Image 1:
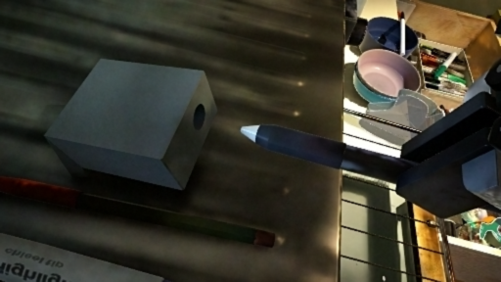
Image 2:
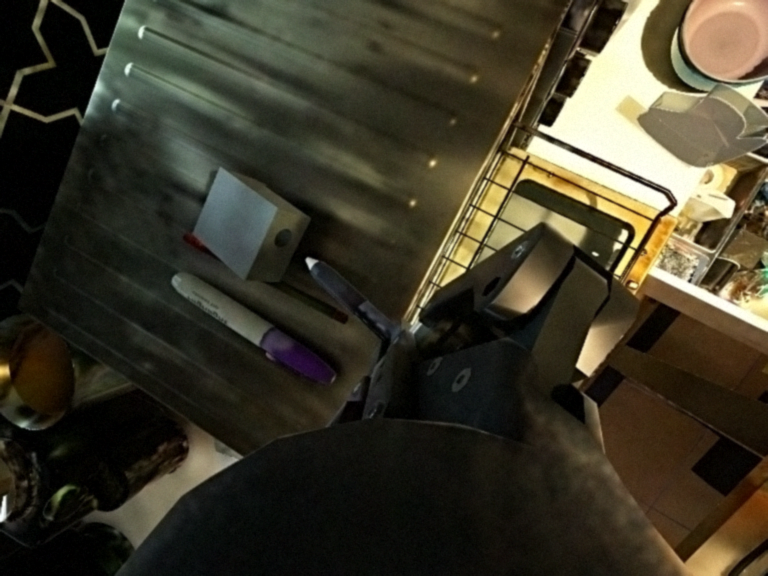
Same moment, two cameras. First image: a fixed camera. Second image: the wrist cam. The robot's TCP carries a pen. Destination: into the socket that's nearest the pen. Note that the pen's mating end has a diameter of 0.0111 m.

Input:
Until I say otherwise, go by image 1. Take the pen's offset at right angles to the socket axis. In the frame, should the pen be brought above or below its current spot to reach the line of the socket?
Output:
Above

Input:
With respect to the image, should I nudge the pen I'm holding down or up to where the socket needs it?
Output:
up

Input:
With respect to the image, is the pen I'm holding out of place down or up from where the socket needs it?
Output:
down

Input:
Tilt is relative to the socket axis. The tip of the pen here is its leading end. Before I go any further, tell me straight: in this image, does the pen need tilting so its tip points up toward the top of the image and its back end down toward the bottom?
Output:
No

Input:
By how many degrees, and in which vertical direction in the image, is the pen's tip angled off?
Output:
5° up
